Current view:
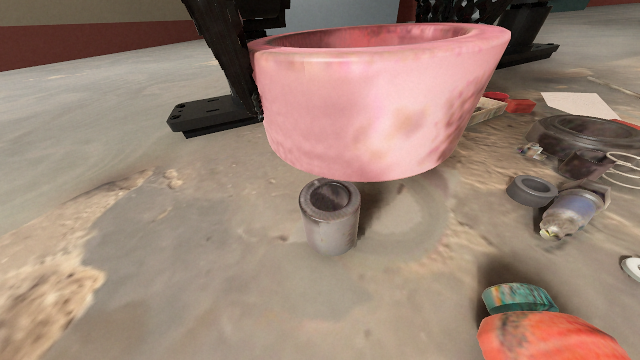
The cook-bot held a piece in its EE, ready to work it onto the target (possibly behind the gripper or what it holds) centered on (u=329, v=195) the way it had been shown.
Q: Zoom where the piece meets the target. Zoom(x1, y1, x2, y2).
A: zoom(180, 0, 500, 320)
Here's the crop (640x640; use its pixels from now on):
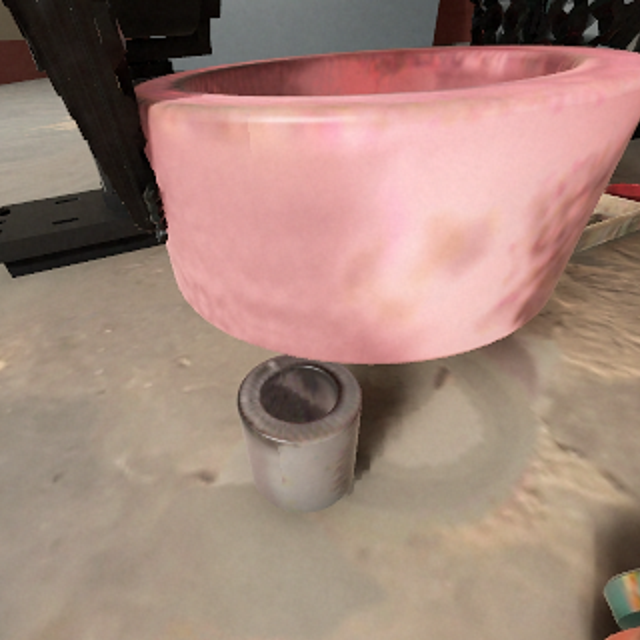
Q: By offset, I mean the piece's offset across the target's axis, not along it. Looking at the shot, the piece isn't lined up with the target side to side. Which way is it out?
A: Right
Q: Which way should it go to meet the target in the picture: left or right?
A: Left
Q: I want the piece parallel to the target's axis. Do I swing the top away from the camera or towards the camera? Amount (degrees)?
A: 1 deg away
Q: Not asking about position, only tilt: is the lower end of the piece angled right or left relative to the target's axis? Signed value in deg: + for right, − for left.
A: -1
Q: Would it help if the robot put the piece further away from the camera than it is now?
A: No
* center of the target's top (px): [298, 391]
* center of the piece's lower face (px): [351, 248]
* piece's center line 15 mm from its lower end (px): [357, 167]
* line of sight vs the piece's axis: 64 deg
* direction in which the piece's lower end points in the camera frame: [0.06, 0.74, 0.67]
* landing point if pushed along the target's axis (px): [345, 347]
